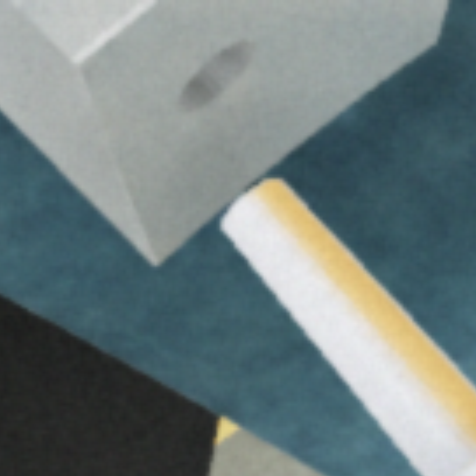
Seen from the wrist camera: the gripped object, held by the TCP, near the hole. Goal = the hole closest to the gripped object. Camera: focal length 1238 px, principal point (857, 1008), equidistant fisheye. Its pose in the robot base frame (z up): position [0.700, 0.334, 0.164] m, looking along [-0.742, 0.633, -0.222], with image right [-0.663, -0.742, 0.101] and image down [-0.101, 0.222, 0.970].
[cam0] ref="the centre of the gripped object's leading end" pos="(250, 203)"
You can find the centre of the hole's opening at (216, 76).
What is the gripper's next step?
Tilt the gripped object's back end 3° to the right and 3° further from the camera, pivoting on its leading end. Move the gripped object 5.3 mm to the right and 4.3 mm further from the camera. Then push it straight in.
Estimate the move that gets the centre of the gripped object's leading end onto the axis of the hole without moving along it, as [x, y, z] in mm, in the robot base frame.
[-3.7, -1.3, -5.5]
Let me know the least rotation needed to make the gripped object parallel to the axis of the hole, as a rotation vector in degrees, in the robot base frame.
[0, -4, 0]
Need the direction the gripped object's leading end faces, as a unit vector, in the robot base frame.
[0.79, -0.01, -0.61]
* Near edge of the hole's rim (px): (205, 63)
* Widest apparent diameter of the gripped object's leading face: 77 px
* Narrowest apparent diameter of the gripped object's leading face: 23 px
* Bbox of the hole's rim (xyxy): [177, 40, 255, 112]
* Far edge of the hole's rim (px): (226, 88)
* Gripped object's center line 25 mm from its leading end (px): (437, 418)
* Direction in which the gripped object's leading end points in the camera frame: [-0.58, -0.67, -0.46]
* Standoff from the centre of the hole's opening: 12.7 mm
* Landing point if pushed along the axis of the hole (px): (156, 108)
